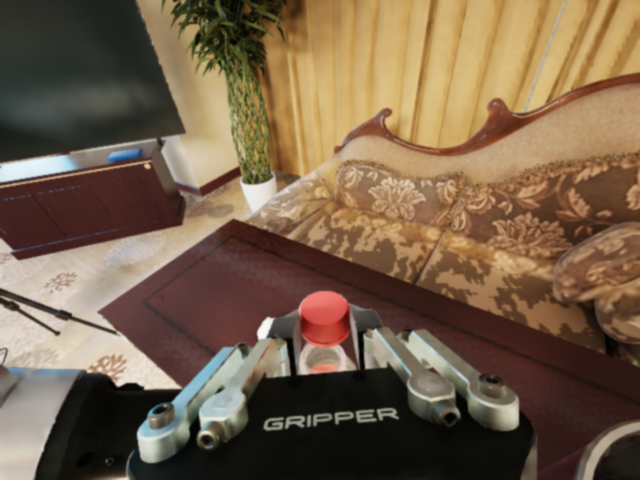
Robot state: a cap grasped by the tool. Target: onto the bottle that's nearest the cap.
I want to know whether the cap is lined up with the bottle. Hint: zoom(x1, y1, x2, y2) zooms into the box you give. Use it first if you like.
zoom(260, 280, 400, 420)
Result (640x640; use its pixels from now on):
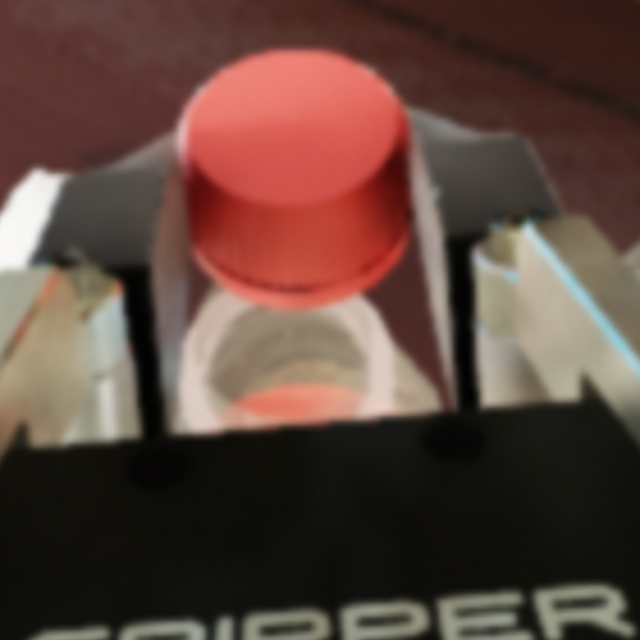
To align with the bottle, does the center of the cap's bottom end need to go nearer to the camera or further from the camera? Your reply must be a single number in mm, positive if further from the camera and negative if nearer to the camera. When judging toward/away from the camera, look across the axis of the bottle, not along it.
-5.3
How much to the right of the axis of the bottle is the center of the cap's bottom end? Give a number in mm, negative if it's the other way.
4.4
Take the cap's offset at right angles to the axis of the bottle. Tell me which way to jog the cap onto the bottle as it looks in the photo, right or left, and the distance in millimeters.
Left, 4.4 millimeters
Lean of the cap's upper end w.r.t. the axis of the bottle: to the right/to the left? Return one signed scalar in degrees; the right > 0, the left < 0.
1.3
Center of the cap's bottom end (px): [298, 213]
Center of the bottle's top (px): [286, 367]
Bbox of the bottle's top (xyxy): [179, 269, 394, 480]
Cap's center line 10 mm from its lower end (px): [294, 162]
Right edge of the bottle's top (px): [394, 352]
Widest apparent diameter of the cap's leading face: 223 px
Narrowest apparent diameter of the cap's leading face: 178 px
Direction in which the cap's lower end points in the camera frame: [0.06, 0.85, 0.52]
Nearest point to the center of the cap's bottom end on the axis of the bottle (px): [270, 252]
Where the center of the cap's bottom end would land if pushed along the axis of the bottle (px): [310, 329]
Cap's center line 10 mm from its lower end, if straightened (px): [294, 170]
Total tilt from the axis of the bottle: 7.1°
